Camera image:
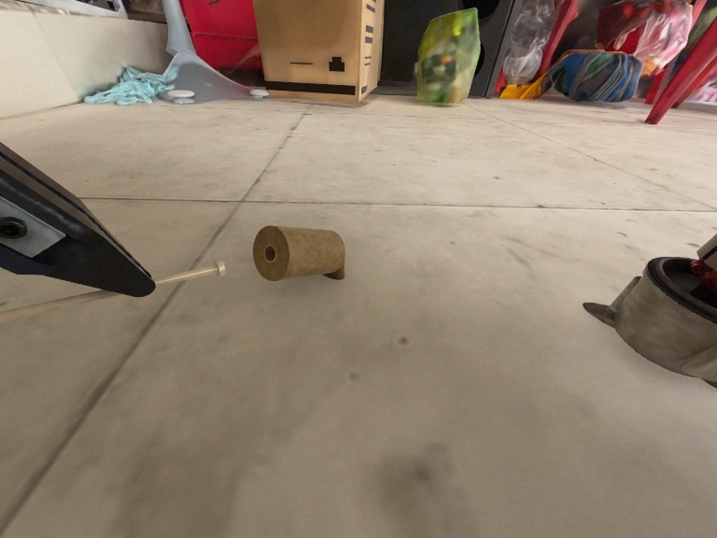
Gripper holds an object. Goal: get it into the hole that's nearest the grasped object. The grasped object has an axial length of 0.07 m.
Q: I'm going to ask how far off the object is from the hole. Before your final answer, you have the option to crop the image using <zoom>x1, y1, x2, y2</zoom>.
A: <zoom>140, 200, 300, 360</zoom>
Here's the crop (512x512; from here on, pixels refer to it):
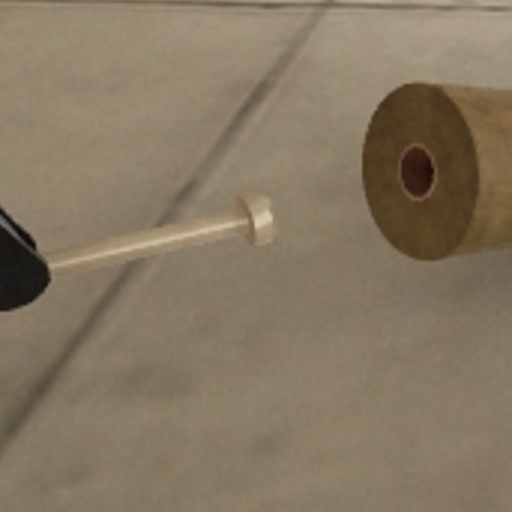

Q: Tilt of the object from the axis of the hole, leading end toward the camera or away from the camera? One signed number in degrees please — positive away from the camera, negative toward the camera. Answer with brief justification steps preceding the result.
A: If it were straight, the object would be seen about 61° from end-on
It's seen about 74° from end-on
Its back end leans 74 - 61 = 13° away from the camera, so its leading end points toward the camera
Final answer: -13

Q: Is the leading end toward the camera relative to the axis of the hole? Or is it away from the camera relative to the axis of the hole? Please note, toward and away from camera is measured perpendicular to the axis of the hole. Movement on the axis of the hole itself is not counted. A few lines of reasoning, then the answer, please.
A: Leading end at (270, 215), hole at (417, 172)
Gap along the axis ≈ 22.9 mm
Pushed straight in, it lands at (396, 205)
Its miss has a component of 23.6 px away from the camera
Scale that way ≈ 3.68 px/mm
Offset = 23.6 / 3.68 = 6.4 mm
Final answer: Away

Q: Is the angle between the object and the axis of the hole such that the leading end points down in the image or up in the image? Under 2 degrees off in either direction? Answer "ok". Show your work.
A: Leading end at (270, 215)
20 mm back along its center line: (117, 249)
If it were straight, that would be at (123, 226)
The difference has a component of 23.6 px down in the image
At about 7.35 px/mm, that's 23.6 / 7.35 = 3.2 mm
Its back end leans asin(3.2 / 20) = 9° that way, so its leading end points up in the image
Final answer: Up

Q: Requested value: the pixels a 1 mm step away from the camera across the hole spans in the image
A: 3.8

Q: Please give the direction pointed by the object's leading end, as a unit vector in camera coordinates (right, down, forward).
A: [0.69, -0.24, 0.68]
